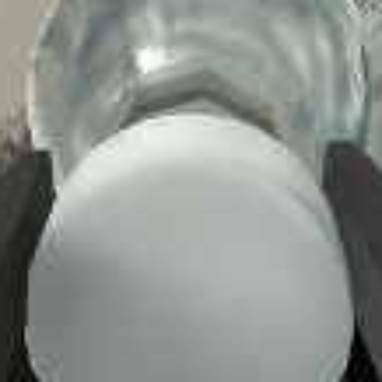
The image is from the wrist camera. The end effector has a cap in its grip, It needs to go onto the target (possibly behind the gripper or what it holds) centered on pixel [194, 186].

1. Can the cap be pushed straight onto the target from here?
Not yet. Shift the cap 2 mm to the near side. Then slide it straight on.
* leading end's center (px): [191, 258]
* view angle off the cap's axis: 20.7°
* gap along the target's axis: 19 mm
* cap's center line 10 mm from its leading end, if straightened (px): [188, 298]
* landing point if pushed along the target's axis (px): [195, 200]
